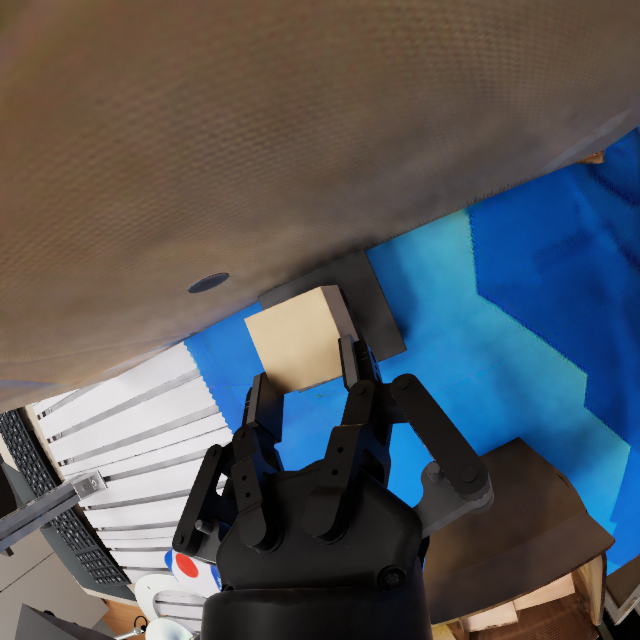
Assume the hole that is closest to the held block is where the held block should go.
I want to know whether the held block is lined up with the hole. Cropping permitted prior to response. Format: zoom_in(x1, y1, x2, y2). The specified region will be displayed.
zoom_in(230, 270, 380, 420)
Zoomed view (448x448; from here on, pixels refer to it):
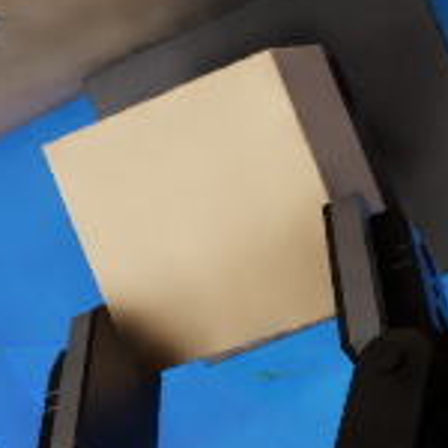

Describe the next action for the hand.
Swing the held block's back end 4 degrees right and 2 degrees up in the image, pivoting on its leading end. Move the held block 2 mm right and 3 mm down in the image. Then slide it straight in.

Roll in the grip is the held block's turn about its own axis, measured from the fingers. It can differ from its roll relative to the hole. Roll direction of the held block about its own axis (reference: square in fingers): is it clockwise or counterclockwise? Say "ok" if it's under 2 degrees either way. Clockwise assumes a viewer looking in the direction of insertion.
clockwise

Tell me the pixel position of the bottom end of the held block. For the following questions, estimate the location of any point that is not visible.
[263, 182]

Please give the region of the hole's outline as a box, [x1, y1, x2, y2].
[154, 54, 415, 314]

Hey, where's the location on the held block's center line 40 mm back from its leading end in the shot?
[213, 214]

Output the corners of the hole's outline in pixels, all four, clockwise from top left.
[154, 134], [335, 54], [415, 242], [232, 314]

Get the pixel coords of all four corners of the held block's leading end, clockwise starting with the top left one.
[132, 122], [320, 44], [400, 245], [209, 312]

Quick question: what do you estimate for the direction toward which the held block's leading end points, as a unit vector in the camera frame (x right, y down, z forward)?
[0.23, -0.12, 0.97]

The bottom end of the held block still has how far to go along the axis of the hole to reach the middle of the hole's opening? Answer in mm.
Hard to tell when looking along the axis: probably 6 to 32 mm. A side view would settle it.

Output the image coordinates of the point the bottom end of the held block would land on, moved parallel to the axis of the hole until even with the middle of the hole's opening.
[276, 174]

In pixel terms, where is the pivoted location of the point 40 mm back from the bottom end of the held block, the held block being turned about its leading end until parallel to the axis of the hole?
[226, 205]

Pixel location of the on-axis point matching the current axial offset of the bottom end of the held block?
[270, 197]

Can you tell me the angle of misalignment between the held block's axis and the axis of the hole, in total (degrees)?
4 degrees
